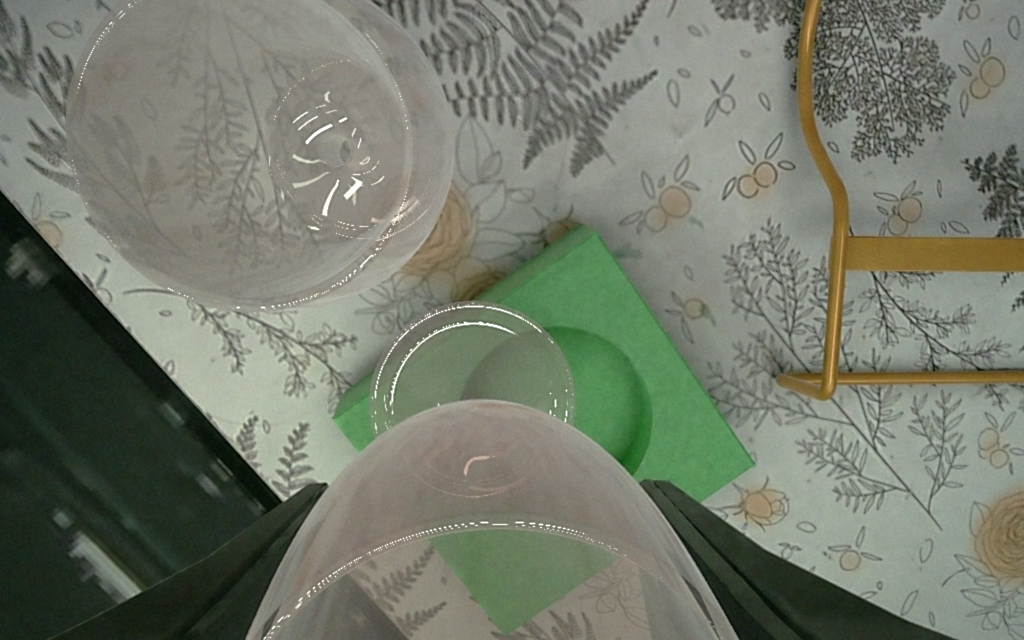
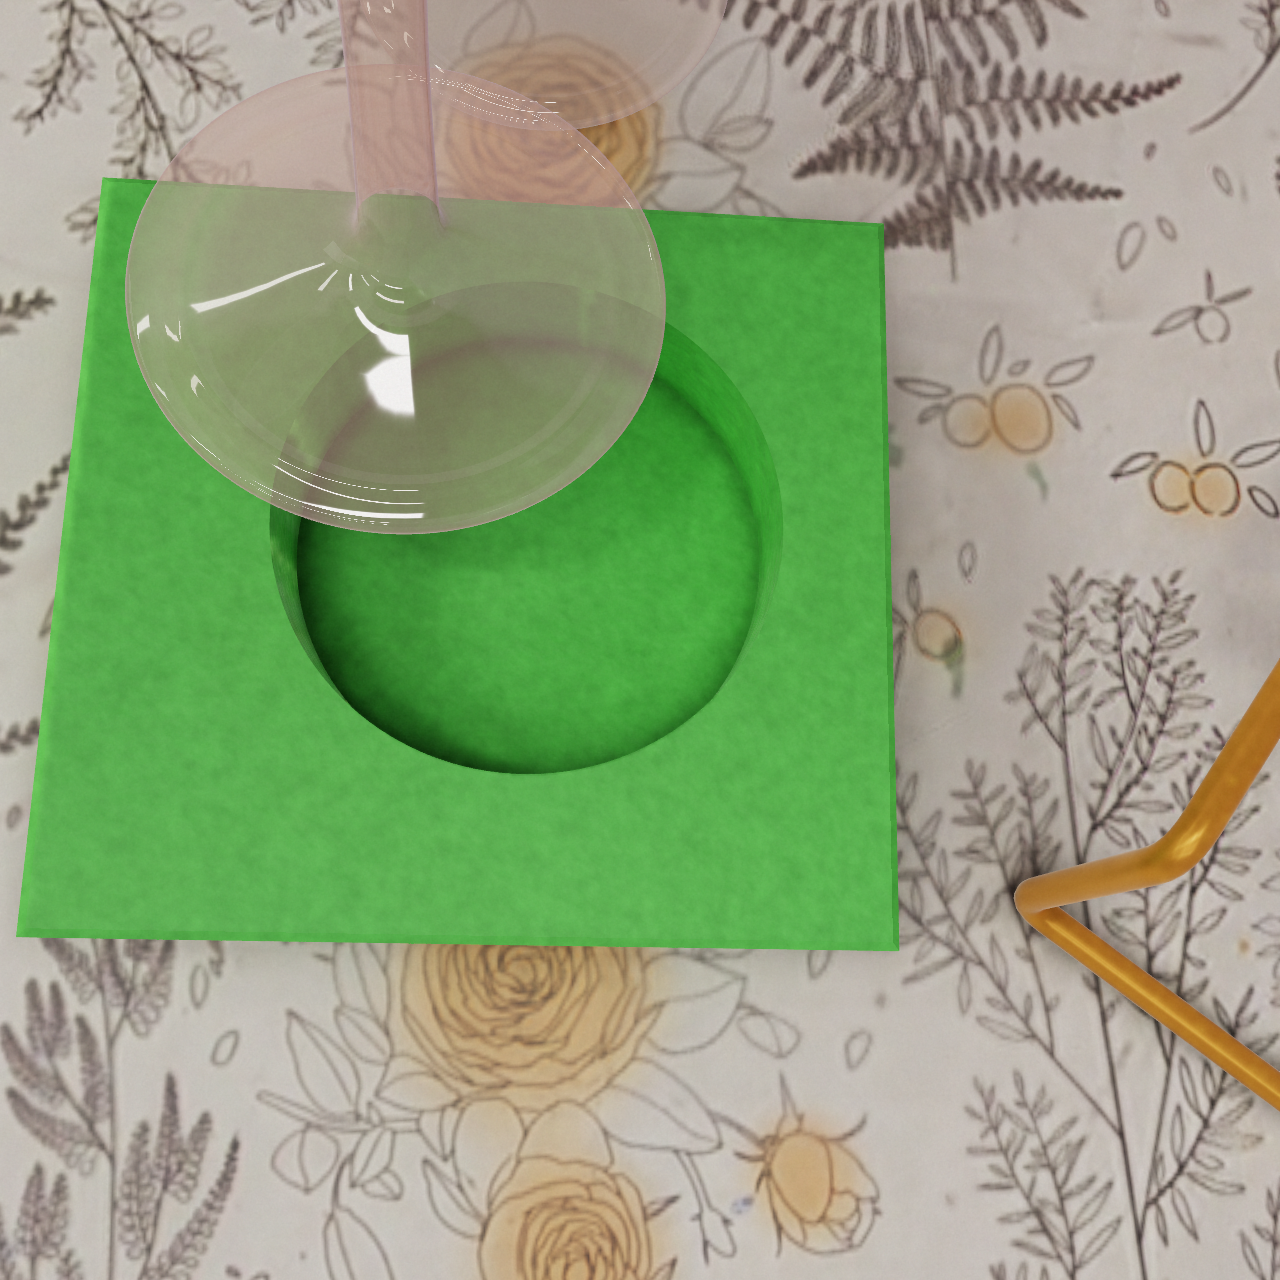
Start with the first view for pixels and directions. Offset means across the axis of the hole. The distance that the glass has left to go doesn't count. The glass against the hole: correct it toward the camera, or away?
away
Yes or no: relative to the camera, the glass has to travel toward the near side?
No
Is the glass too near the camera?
Yes
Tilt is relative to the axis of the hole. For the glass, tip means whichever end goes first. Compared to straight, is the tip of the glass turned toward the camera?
No
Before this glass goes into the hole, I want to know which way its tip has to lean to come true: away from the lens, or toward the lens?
Toward the lens
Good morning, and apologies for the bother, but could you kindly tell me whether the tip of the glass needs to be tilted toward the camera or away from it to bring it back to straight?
Toward
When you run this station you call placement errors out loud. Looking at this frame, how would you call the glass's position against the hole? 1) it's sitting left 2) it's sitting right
1
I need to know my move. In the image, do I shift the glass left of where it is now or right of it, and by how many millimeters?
Right of it, 26 mm
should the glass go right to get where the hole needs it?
yes
